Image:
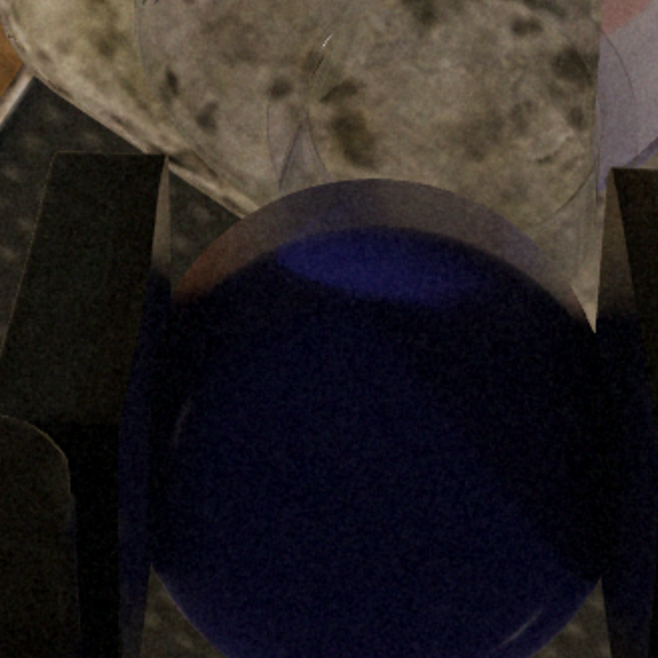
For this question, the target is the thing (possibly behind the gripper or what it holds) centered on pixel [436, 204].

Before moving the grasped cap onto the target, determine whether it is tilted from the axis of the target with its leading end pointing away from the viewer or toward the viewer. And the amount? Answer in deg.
17 degrees away
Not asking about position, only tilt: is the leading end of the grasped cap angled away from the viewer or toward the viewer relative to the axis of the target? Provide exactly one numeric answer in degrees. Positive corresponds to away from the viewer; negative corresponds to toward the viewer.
17
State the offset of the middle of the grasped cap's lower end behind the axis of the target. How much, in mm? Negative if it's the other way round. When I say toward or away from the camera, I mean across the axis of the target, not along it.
0.4
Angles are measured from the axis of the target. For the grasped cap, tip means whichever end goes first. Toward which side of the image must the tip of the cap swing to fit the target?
Right
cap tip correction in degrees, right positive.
4
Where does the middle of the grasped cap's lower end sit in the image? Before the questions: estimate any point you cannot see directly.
(373, 403)
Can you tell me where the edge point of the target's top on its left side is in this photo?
(279, 171)
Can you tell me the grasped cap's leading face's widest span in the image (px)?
458
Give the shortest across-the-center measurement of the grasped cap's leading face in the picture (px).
441
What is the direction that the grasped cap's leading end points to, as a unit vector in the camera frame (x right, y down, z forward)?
[0.04, -0.16, 0.99]
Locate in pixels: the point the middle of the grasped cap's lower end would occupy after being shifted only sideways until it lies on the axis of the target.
(395, 402)
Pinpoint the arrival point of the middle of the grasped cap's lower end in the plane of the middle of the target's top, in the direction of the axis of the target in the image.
(416, 204)
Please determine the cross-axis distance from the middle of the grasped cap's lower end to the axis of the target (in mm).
1.5
